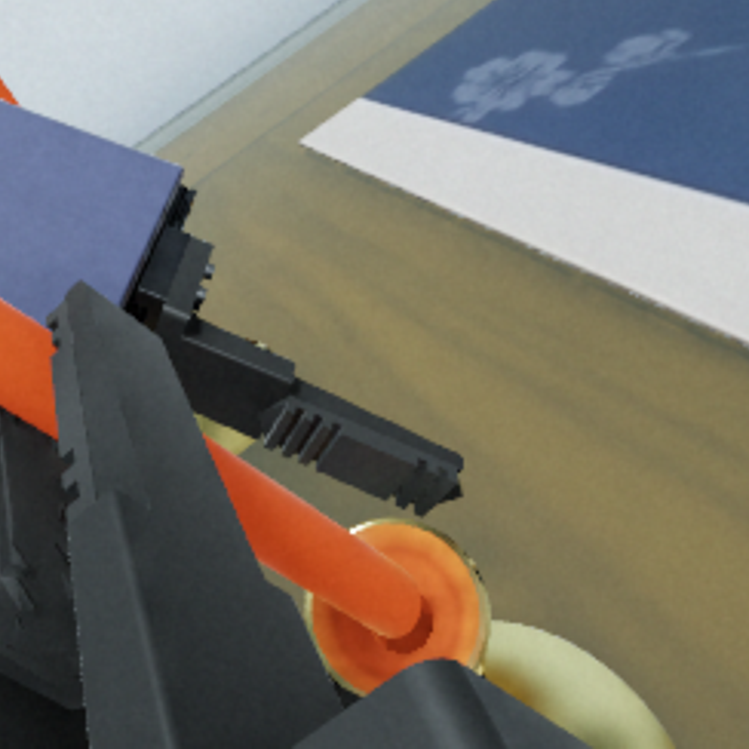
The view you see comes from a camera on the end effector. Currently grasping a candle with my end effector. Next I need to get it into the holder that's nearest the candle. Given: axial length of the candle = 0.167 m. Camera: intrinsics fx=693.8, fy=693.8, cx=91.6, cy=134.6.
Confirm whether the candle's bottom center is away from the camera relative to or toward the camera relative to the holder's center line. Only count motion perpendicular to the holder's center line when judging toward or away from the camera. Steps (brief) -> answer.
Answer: Bottom at (392, 601), holder at (389, 602)
Gap along the axis ≈ 10.6 mm
Pushed straight in, it lands at (416, 635)
Its miss has a component of 42.7 px toward the camera
Scale that way ≈ 5.8 px/mm
Offset = 42.7 / 5.8 = 7.4 mm
Answer: toward
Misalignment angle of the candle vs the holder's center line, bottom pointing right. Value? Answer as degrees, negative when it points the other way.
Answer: 15
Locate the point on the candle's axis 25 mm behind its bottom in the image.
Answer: (308, 547)
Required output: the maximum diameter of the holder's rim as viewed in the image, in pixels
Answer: 171
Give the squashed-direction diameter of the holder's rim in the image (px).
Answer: 159
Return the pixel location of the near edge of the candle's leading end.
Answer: (415, 631)
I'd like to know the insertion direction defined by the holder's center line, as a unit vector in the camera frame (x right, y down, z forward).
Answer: [0.54, 0.79, 0.30]
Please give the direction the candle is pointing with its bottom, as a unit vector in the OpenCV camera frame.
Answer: [0.71, 0.60, 0.36]
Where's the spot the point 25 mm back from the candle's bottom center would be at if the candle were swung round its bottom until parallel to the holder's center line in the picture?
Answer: (331, 513)
